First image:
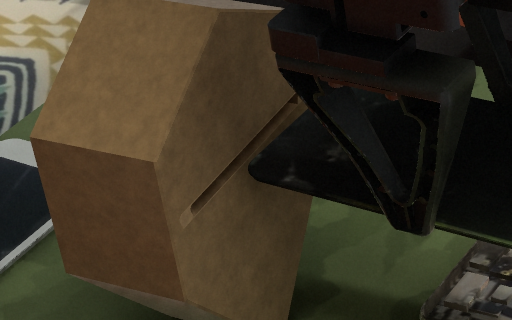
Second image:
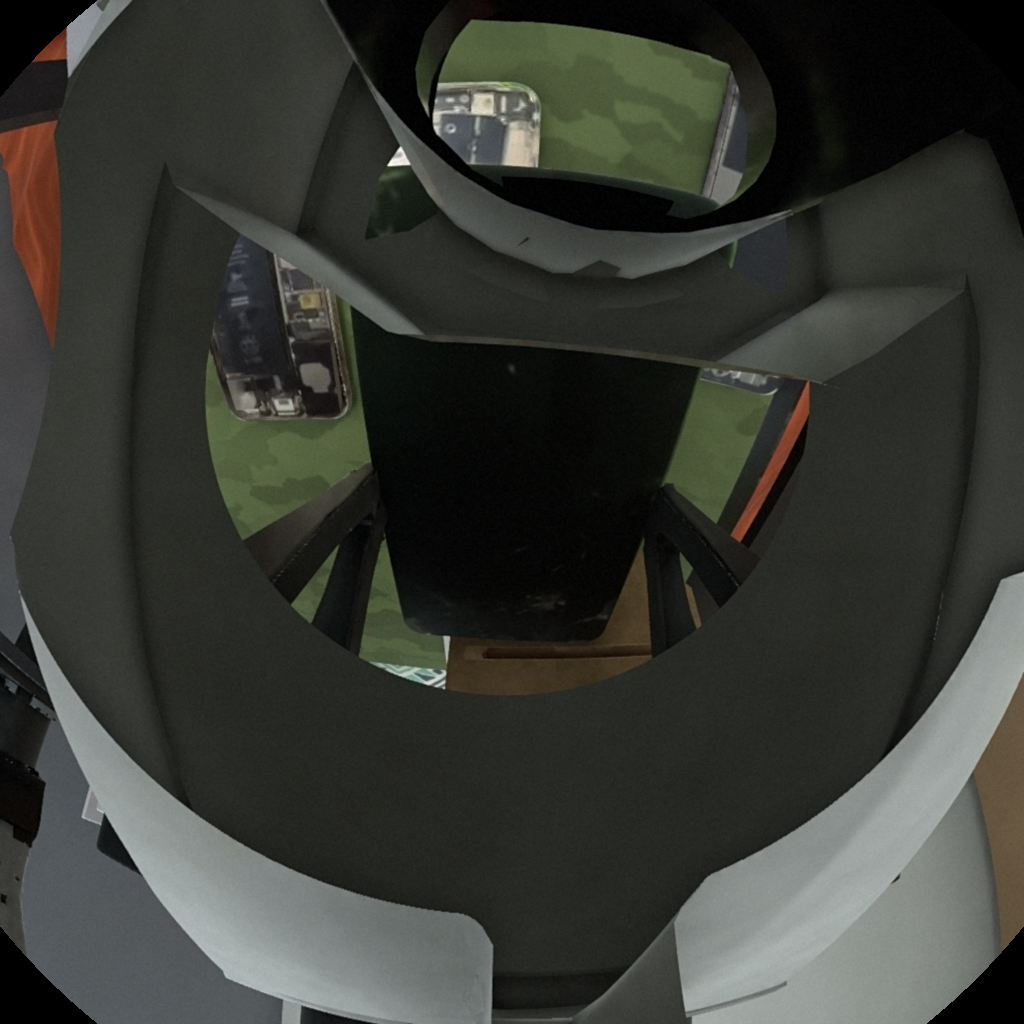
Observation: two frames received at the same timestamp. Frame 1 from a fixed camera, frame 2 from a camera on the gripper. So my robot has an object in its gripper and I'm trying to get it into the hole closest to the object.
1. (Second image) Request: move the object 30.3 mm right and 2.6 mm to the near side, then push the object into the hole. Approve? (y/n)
No. Tilt the object's tail end 5 degrees left, pivoting on its leading end. Then make that move, and guide it straight in.
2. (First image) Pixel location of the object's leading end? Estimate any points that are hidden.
[296, 121]
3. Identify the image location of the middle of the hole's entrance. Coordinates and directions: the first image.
[246, 152]
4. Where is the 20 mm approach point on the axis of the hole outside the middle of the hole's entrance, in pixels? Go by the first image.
[295, 161]
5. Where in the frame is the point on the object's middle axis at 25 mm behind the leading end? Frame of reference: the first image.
[353, 135]
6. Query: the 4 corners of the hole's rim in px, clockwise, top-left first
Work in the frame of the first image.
[296, 91], [298, 103], [192, 218], [189, 206]
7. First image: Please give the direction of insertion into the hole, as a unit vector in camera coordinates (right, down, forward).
[-0.85, -0.17, 0.49]
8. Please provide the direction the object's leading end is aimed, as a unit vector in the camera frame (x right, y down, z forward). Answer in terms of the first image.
[-0.81, -0.21, 0.55]
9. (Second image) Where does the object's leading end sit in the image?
[503, 637]
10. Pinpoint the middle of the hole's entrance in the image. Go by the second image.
[582, 652]
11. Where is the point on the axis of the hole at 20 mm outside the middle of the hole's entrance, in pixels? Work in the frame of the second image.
[588, 625]
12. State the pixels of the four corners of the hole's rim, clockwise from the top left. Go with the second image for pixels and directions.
[483, 647], [676, 642], [678, 653], [482, 658]
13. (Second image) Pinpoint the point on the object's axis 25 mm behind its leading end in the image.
[507, 601]
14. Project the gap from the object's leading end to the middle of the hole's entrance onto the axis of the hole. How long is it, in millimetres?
2.8 mm
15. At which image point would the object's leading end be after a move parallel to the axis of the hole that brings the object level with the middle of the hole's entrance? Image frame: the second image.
[503, 641]
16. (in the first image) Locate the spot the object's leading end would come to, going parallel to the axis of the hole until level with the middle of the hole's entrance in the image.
[289, 120]
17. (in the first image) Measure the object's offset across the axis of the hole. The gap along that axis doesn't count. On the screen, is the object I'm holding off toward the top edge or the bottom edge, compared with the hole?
top
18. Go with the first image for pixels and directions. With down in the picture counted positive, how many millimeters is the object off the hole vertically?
-14.2 mm
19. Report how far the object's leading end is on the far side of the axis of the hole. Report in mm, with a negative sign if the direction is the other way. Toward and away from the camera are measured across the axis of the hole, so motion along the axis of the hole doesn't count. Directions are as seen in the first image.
26.9
